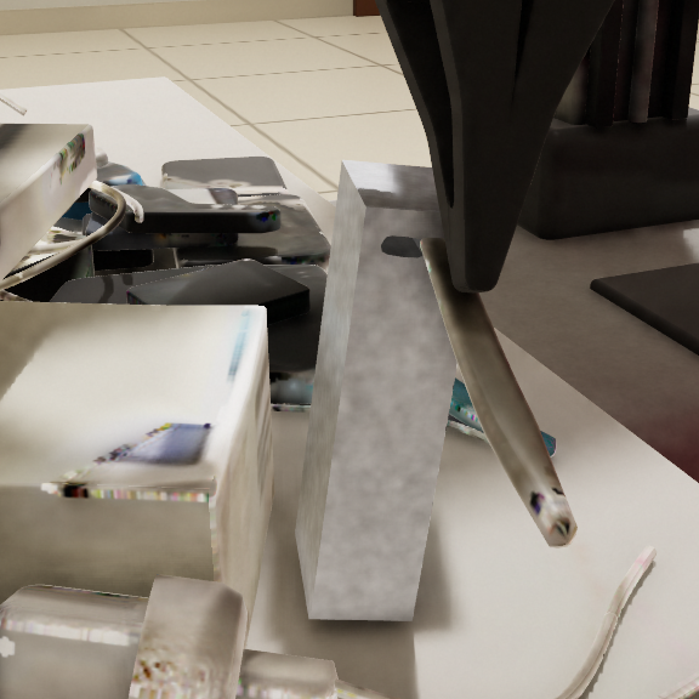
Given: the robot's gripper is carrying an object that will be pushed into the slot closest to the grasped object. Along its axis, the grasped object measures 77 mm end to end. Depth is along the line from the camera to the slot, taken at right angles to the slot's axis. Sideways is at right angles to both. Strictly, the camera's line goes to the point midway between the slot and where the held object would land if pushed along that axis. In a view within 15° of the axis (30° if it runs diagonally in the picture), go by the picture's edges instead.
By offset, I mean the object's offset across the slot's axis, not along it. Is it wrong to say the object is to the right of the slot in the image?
No
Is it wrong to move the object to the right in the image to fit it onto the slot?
Yes
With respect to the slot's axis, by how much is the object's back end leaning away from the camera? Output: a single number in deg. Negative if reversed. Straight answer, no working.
14
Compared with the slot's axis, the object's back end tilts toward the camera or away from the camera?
away
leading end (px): (437, 241)
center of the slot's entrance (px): (403, 246)
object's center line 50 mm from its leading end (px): (509, 414)
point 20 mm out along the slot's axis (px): (424, 283)
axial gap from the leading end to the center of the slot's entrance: 2.2 mm
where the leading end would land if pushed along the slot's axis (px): (435, 237)
